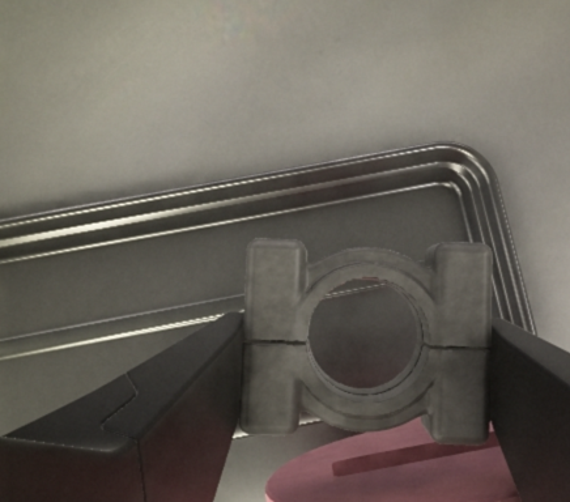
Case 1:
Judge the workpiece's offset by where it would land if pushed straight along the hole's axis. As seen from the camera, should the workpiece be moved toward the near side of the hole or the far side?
far

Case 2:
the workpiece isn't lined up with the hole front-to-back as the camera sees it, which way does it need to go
back, away from the camera

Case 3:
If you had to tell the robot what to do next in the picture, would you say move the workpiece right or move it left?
I'd say move it right.

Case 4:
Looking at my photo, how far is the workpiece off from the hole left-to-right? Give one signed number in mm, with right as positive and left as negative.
-13.9 mm

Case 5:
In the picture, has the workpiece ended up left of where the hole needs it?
Yes

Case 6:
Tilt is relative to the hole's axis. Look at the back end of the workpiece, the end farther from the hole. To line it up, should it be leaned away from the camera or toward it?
Away

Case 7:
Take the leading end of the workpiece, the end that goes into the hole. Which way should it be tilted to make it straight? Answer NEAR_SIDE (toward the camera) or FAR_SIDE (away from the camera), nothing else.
NEAR_SIDE

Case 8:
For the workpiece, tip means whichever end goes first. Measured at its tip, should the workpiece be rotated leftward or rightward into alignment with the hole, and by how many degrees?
Rightward, 12°

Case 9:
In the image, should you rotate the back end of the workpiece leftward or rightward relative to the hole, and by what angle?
Leftward, 12°

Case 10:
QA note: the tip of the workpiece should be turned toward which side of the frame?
Right
